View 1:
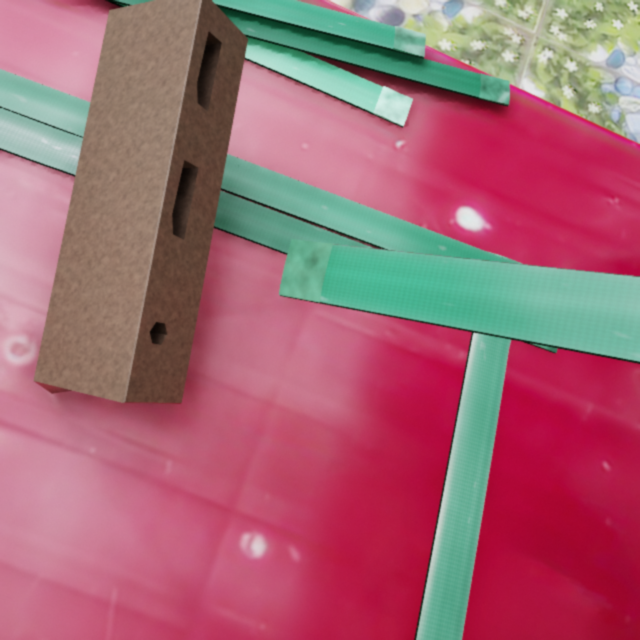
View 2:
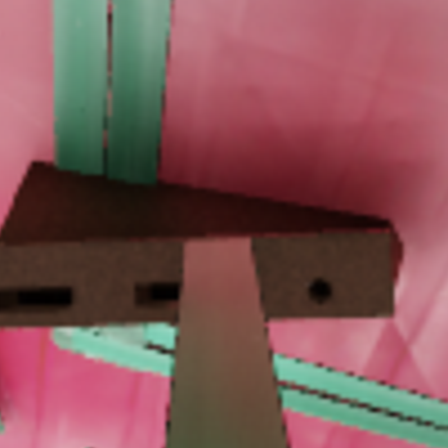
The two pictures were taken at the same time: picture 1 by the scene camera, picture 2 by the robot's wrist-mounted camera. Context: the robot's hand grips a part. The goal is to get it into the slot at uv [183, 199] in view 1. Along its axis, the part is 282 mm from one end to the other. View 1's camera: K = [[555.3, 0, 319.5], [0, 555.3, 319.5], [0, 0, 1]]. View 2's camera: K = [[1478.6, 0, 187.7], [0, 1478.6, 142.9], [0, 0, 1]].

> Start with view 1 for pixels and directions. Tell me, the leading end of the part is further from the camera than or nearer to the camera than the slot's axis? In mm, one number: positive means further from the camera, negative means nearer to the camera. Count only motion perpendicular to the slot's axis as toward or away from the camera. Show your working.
Leading end at [285, 267], slot at [183, 199]
Gap along the axis ≈ 27.3 mm
Pushed straight in, it lands at [206, 261]
Its miss has a component of 22.9 px further from the camera
Scale that way ≈ 2.37 px/mm
Offset = 22.9 / 2.37 = 9.7 mm
=> 9.7
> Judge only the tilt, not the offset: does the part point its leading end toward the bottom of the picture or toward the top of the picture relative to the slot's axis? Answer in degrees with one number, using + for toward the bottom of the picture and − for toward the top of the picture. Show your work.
Leading end at [285, 267]
50 mm back along its center line: [459, 292]
If it were straight, that would be at [472, 281]
The difference has a component of 9.8 px toward the bottom of the picture
At about 4.49 px/mm, that's 9.8 / 4.49 = 2.2 mm
Its rear end leans asin(2.2 / 50) = 3° that way, so its leading end points toward the top of the picture
=> -3
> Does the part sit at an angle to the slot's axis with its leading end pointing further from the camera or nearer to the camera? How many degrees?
further, 9°
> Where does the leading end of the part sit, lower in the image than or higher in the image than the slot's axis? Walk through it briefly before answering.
Leading end at [285, 267], slot at [183, 199]
Gap along the axis ≈ 27.3 mm
Pushed straight in, it lands at [206, 261]
Its miss has a component of 60.5 px toward the bottom of the picture
Scale that way ≈ 3.58 px/mm
Offset = 60.5 / 3.58 = 16.9 mm
=> lower
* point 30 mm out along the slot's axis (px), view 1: [276, 200]
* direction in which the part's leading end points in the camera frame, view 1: [-0.79, -0.17, 0.59]
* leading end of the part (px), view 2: [217, 242]
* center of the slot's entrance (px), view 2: [175, 295]
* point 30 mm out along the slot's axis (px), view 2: [160, 302]
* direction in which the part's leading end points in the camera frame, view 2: [0.01, -0.09, 1.00]
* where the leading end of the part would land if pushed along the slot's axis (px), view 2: [226, 240]
